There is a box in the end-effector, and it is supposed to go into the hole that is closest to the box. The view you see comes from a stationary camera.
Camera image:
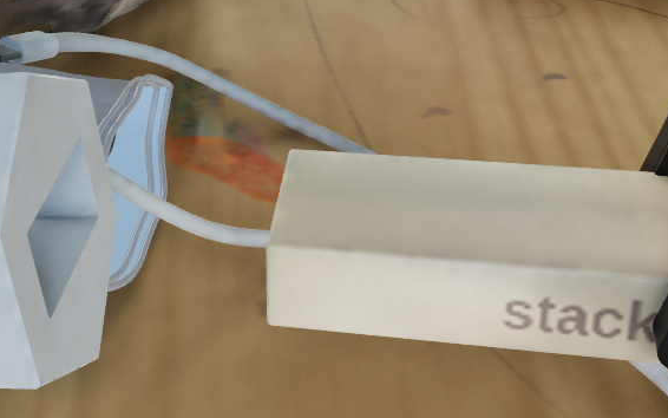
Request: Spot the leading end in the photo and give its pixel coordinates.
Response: (278, 233)
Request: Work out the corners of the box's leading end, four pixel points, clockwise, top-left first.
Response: (289, 146), (289, 222), (266, 327), (265, 245)
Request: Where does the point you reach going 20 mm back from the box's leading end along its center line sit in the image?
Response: (431, 245)
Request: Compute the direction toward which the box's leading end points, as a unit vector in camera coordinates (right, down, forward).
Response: [-0.97, -0.05, 0.25]
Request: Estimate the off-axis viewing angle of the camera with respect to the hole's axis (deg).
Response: 70
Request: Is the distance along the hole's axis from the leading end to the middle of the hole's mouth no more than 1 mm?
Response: no
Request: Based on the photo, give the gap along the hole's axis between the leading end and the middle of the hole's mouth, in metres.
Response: 0.0308
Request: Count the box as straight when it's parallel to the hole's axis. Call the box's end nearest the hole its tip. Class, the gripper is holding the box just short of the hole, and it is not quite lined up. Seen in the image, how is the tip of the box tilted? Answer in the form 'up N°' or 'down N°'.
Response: up 6°
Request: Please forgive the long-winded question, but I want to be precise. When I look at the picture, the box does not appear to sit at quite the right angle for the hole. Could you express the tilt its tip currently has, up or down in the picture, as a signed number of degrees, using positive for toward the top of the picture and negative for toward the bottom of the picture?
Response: +6°
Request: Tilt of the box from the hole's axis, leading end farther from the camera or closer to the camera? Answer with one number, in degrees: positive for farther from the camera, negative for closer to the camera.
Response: -5
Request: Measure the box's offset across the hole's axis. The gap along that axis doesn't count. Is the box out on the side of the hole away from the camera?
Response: No
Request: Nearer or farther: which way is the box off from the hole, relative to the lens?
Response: Nearer
